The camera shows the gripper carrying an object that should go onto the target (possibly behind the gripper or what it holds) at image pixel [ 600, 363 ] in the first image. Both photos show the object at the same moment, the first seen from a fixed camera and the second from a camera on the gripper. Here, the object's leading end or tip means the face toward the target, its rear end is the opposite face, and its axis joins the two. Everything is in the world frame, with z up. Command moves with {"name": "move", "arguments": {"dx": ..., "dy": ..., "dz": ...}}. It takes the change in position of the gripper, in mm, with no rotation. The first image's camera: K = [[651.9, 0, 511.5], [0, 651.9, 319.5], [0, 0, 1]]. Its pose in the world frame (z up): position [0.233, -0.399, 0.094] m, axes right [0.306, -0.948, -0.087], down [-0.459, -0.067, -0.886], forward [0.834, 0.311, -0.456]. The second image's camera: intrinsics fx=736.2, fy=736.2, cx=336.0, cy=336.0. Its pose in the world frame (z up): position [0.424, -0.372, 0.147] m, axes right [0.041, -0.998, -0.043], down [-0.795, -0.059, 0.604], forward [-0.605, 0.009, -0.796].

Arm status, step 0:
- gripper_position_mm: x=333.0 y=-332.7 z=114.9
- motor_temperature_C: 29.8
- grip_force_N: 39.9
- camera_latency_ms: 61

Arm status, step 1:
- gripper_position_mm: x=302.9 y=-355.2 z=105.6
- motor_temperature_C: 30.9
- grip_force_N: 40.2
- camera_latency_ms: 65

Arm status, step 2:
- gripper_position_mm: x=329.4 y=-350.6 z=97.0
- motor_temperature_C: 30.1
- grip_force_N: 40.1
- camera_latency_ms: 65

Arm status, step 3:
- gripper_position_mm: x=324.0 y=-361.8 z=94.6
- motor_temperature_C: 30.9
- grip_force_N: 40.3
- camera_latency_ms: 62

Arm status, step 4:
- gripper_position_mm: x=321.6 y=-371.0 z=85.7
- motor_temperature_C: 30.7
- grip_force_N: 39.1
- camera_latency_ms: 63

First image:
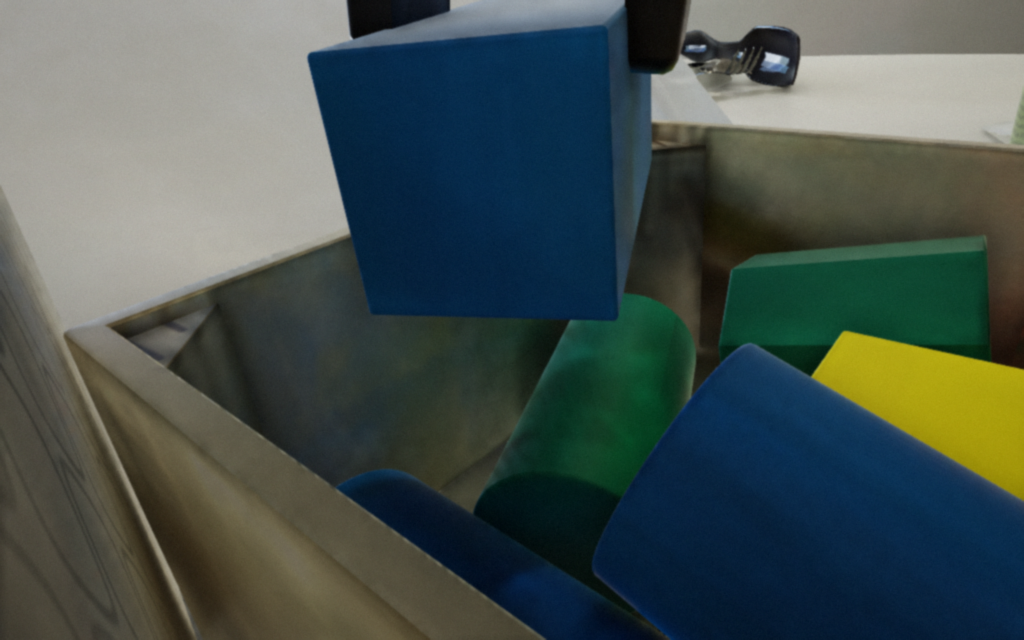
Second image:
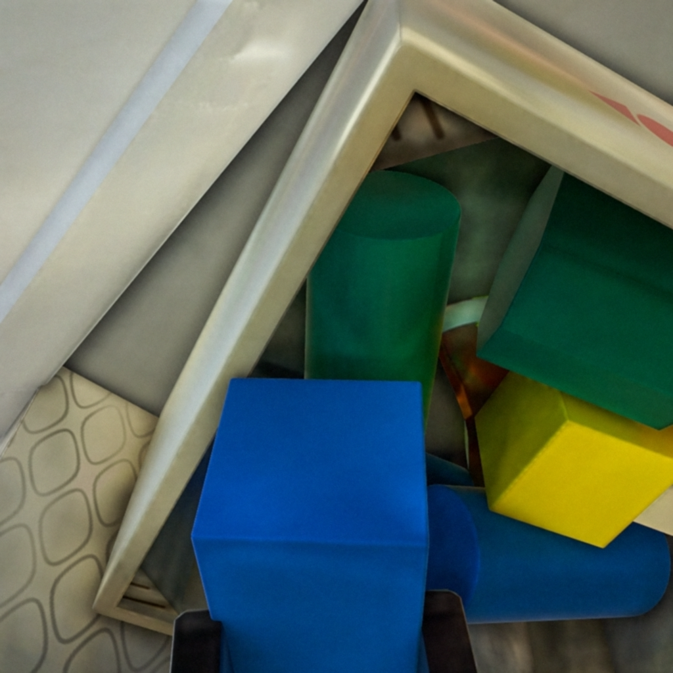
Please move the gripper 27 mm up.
{"name": "move", "arguments": {"dx": 0.0, "dy": 0.0, "dz": 27.0}}
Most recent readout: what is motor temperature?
30.7 C
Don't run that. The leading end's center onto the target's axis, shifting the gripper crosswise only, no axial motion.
{"name": "move", "arguments": {"dx": 7.3, "dy": -6.8, "dz": 0.0}}
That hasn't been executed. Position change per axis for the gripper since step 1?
x=18.7 y=-15.8 z=-19.9
